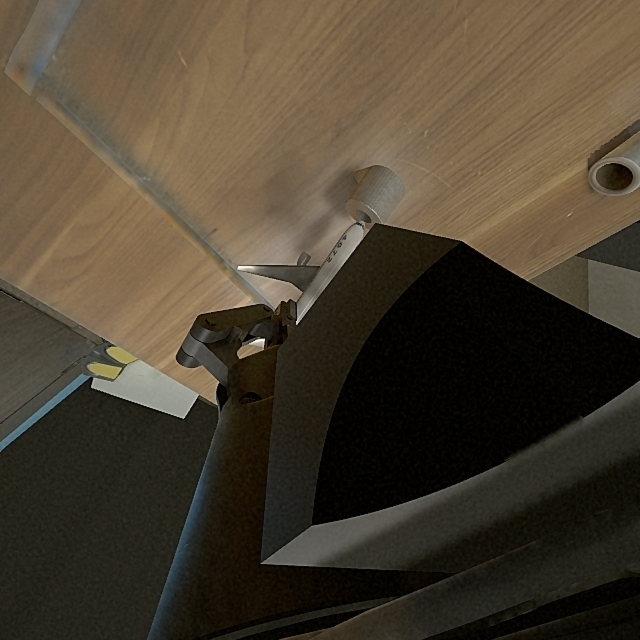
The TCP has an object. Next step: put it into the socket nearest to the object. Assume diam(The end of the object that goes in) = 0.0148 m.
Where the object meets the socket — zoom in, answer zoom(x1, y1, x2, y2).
zoom(320, 190, 420, 290)
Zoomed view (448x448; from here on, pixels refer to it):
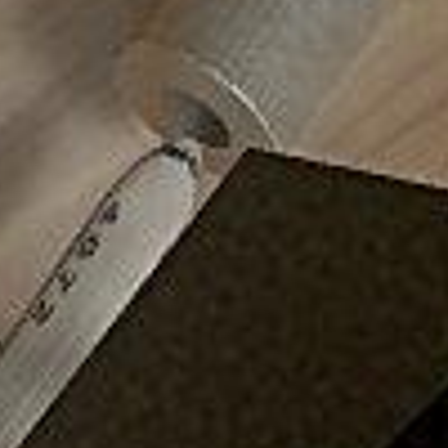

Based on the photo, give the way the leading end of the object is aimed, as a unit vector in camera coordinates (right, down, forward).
[0.57, -0.80, -0.16]

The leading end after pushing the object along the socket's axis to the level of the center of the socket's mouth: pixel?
(202, 125)

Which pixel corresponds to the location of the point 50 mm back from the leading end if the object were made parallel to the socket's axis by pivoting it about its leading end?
(41, 359)

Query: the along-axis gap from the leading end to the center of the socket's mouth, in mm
2.7 mm

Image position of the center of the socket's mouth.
(195, 119)

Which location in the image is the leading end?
(194, 138)

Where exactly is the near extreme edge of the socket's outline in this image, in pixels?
(205, 103)

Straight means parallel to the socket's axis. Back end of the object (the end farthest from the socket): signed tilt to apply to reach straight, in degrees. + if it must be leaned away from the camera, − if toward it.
-4°

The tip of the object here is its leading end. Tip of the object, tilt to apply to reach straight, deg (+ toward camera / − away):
-4°

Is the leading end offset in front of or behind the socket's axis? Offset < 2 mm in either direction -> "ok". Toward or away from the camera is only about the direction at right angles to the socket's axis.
ok
